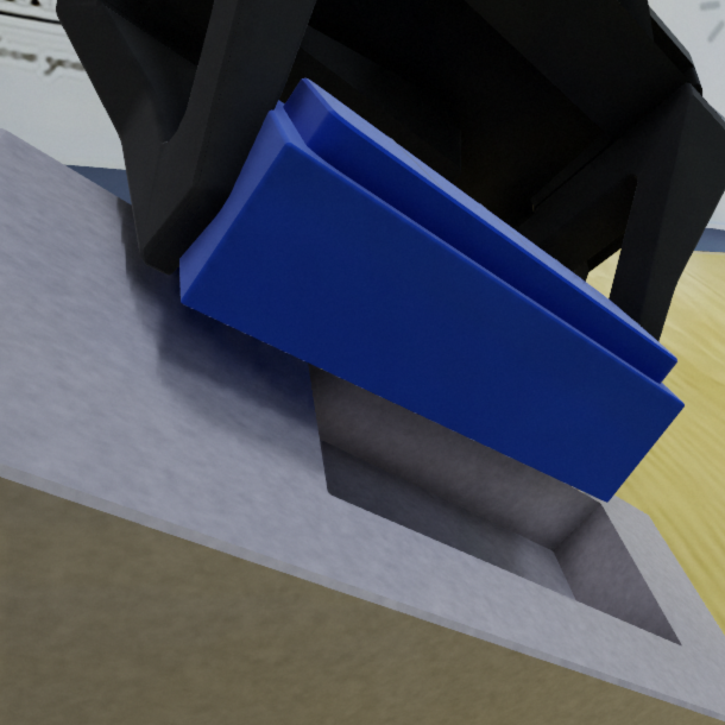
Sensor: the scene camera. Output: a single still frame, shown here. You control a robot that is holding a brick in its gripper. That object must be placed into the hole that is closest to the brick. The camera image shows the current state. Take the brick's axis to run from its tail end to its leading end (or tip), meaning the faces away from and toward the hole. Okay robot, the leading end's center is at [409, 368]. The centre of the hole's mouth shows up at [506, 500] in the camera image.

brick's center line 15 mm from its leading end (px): [471, 283]
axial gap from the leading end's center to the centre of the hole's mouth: 0.0077 m
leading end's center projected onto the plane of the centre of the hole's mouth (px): [375, 406]

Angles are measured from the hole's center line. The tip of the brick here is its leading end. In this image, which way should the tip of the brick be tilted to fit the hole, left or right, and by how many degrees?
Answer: Left, 6 degrees

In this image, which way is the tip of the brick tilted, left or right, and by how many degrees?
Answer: Right, 6 degrees

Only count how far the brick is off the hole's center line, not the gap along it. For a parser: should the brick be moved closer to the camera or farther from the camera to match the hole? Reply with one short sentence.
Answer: It should be moved farther from the camera.

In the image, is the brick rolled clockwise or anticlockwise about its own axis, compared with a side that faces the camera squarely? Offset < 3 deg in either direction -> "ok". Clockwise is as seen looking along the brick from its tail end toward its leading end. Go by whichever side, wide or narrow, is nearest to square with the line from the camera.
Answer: anticlockwise

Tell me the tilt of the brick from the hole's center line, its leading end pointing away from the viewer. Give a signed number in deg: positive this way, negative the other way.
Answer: -2

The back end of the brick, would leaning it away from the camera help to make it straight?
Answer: No

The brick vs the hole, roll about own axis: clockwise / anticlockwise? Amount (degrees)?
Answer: 1 deg anticlockwise

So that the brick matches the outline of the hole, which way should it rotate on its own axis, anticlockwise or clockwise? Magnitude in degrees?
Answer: 1 deg clockwise
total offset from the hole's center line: 0.0248 m
